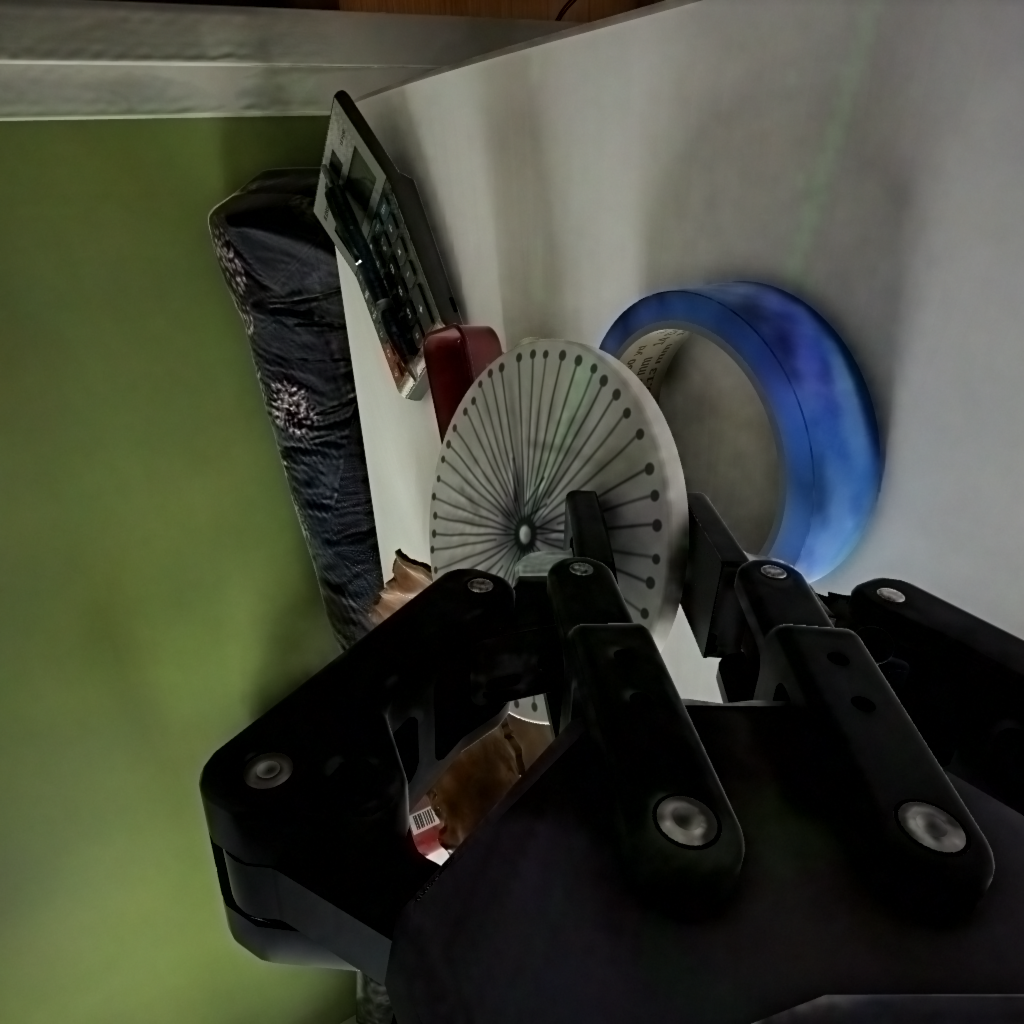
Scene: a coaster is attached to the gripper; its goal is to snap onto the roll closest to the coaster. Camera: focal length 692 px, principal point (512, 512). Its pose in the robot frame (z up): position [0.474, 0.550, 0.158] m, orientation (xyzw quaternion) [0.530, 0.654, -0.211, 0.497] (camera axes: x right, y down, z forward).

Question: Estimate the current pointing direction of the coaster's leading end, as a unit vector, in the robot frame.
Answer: [0.32, -0.09, -0.94]

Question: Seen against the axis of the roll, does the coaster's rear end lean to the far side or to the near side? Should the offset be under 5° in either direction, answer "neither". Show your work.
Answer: Leading end at (544, 530)
10 mm back along its center line: (515, 529)
If it were straight, that would be at (513, 539)
The difference has a component of 3.4 px to the near side
At about 1.51 px/mm, that's 3.4 / 1.51 = 2.3 mm
Its rear end leans asin(2.3 / 10) = 13° that way, so its leading end points to the far side
So: near side

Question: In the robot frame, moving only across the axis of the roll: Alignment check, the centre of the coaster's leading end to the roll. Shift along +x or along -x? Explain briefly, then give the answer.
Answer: Move toward the bottom of the picture ≈ -9.1 mm, along [0.88, 0.48, 0.00]
Move to the far side ≈ -7.7 mm, along [0.48, -0.88, 0.00]
x: -9.1 × 0.88 + -7.7 × 0.48 = -11.7 mm
So: -x

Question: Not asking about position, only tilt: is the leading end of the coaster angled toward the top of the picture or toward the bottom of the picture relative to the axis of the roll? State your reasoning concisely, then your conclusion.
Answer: Leading end at (544, 530)
10 mm back along its center line: (515, 529)
If it were straight, that would be at (513, 539)
The difference has a component of 8.7 px toward the top of the picture
At about 3.67 px/mm, that's 8.7 / 3.67 = 2.4 mm
Its rear end leans asin(2.4 / 10) = 14° that way, so its leading end points toward the bottom of the picture
So: down

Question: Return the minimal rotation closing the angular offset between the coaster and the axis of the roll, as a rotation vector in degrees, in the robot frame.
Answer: [5, 18, 0]

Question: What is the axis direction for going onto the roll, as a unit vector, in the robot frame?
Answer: [0.00, 0.00, -1.00]

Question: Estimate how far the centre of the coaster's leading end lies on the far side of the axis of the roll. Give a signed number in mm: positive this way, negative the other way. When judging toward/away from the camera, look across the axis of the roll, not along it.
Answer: 7.7

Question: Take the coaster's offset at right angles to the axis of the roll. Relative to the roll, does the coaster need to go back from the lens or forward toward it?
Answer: Forward toward the lens, 7.7 mm.
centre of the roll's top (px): (676, 458)
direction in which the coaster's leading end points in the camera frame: [0.80, 0.02, 0.60]
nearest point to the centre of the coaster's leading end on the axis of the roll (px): (547, 494)
